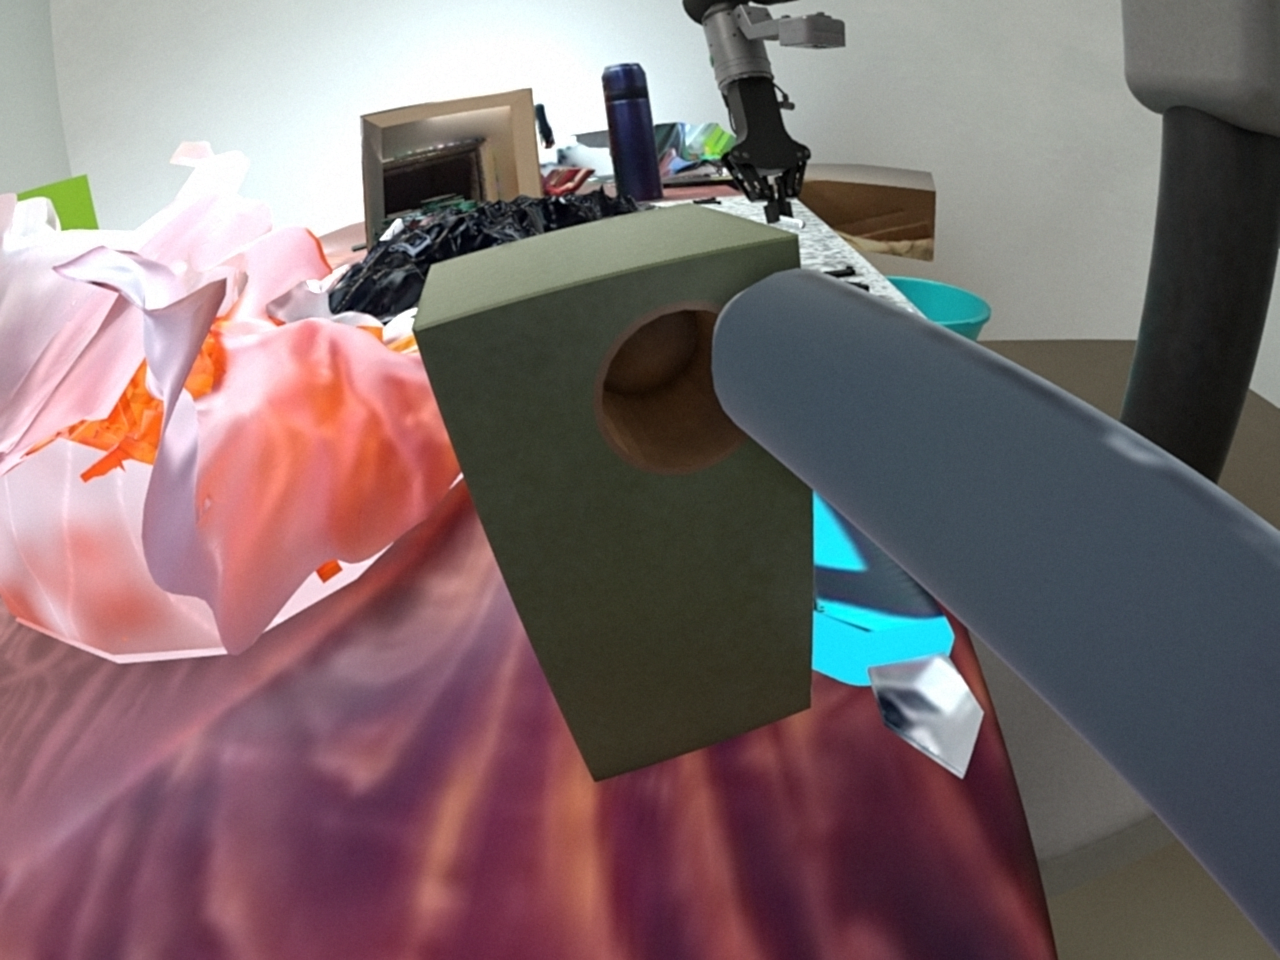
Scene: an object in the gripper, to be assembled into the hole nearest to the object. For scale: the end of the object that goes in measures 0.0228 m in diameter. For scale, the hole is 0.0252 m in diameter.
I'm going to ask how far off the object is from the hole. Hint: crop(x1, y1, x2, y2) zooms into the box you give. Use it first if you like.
crop(520, 80, 1280, 840)
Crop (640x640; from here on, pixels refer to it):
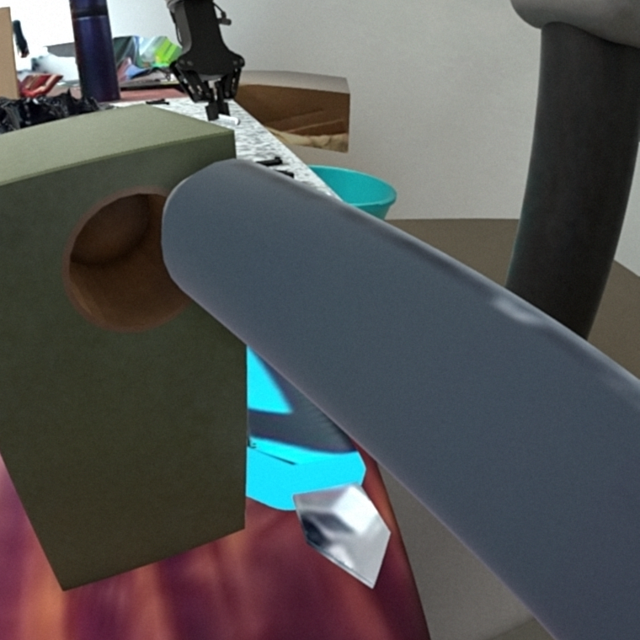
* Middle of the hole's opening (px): (139, 263)
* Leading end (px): (200, 214)
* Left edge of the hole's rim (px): (68, 270)
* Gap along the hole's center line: 3.3 mm
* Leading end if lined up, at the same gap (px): (146, 270)
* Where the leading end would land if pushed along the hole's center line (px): (192, 208)

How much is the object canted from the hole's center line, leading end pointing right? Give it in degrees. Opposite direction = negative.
-0.6

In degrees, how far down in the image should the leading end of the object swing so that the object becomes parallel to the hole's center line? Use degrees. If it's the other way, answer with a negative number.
-0.9

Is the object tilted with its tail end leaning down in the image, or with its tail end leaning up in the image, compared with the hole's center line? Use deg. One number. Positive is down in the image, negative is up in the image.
-0.9

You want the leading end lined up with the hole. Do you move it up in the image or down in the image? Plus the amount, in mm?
9.4 mm down
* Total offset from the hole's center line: 13.3 mm
